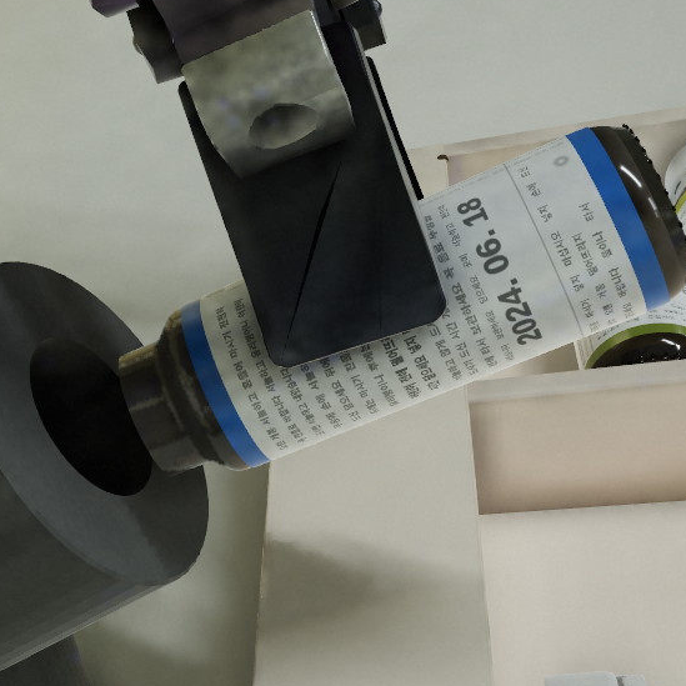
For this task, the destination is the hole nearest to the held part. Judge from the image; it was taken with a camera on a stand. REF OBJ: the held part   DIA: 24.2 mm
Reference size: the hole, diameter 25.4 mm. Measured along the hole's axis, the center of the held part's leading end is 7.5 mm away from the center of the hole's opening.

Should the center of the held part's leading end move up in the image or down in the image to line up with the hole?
up

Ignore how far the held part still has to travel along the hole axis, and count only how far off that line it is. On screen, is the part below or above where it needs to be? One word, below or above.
below

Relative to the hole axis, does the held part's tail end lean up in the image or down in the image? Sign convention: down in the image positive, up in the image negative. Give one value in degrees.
8.5

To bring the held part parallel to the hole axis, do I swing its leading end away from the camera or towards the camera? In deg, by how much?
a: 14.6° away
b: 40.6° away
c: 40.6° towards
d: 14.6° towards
a

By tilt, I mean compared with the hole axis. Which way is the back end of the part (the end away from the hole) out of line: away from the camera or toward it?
Away from the camera

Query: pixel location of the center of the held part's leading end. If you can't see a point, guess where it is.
(148, 415)

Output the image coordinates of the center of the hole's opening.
(92, 415)

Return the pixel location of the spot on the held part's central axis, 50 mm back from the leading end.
(500, 267)

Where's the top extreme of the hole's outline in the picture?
(45, 339)

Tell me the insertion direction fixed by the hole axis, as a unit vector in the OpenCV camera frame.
[-0.68, 0.48, 0.55]

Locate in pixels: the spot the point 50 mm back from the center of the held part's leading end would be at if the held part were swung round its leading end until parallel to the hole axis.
(461, 225)

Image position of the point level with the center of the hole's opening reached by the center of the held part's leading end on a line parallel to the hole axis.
(108, 439)

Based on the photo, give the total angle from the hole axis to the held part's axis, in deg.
16.8°
